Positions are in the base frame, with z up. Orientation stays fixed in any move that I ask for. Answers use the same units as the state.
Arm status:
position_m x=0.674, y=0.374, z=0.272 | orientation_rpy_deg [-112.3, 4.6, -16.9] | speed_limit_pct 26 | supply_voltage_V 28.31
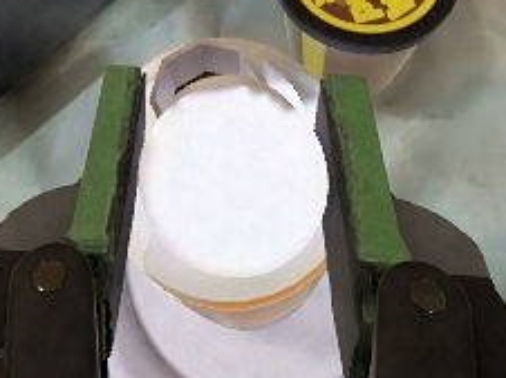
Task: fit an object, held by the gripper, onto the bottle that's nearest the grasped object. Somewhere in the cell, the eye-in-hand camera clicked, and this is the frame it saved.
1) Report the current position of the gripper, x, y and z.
x=0.674, y=0.374, z=0.272
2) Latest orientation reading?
[-112.3, 4.6, -16.9]
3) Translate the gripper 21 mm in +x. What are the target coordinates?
x=0.695, y=0.374, z=0.272
